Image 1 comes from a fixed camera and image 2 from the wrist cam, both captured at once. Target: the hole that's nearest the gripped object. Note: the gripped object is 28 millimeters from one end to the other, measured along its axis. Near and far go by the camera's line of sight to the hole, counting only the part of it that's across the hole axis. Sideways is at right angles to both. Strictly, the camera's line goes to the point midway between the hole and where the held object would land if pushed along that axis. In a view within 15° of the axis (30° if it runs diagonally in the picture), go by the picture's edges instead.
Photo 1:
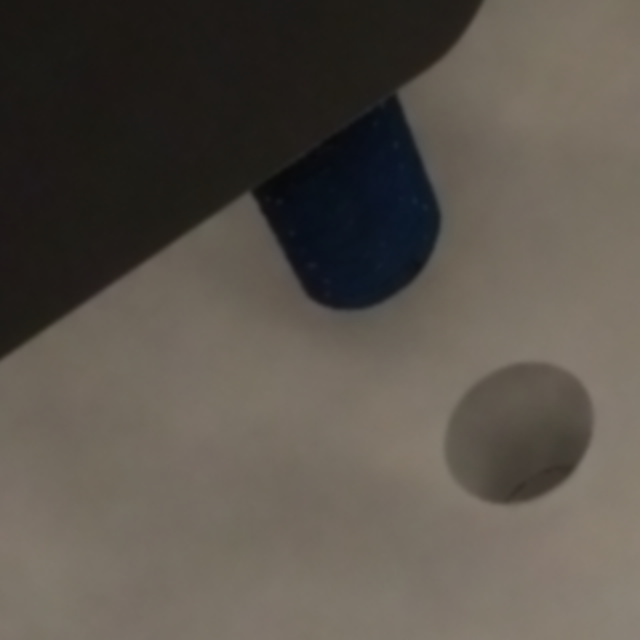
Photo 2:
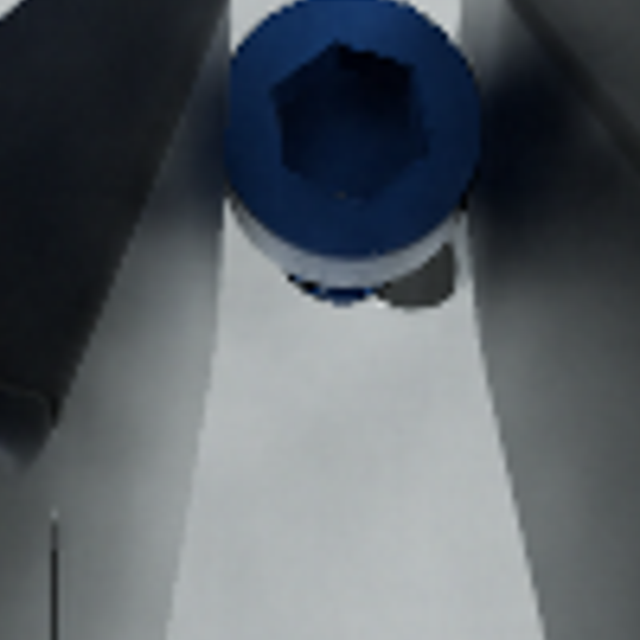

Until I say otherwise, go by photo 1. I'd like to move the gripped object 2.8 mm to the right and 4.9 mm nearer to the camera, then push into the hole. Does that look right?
Yes. It's already straight, so go ahead.
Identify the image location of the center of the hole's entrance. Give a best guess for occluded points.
(517, 431)
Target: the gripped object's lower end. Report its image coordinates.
(367, 241)
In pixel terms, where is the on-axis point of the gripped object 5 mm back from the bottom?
(339, 180)
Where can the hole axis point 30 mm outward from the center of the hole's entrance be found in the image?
(371, 109)
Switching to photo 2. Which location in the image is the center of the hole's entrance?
(408, 238)
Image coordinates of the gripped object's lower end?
(339, 232)
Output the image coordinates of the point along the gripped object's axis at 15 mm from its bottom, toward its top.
(343, 178)
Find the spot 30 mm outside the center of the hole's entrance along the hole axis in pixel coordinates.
(449, 152)
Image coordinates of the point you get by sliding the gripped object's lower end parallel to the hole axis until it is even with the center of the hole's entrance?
(328, 270)
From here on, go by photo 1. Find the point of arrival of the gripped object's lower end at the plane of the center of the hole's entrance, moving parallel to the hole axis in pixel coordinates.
(444, 392)
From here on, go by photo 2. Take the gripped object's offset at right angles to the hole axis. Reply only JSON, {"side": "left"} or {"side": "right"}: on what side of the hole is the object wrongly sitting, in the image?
{"side": "left"}
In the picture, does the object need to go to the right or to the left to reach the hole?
It needs to go to the right.
